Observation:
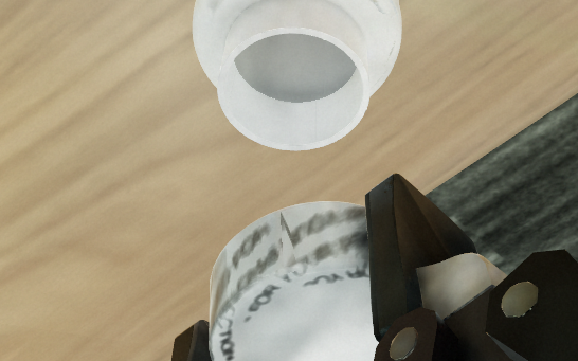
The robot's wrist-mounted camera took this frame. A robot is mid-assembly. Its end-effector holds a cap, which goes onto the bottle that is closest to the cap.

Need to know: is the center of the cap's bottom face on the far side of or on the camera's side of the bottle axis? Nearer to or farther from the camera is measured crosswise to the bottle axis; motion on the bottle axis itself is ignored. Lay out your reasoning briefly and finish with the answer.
Leading end at (317, 274), bottle at (293, 92)
Gap along the axis ≈ 36.0 mm
Pushed straight on, it lands at (319, 150)
Its miss has a component of 56.8 px away from the camera
Scale that way ≈ 3.8 px/mm
Offset = 56.8 / 3.8 = 14.9 mm
Answer: Far side
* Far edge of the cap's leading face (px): (314, 345)
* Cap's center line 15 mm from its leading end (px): (325, 339)
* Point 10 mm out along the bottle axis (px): (292, 122)
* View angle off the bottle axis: 36°
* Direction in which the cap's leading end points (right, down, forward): [-0.10, -0.59, 0.80]
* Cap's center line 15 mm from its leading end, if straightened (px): (316, 339)
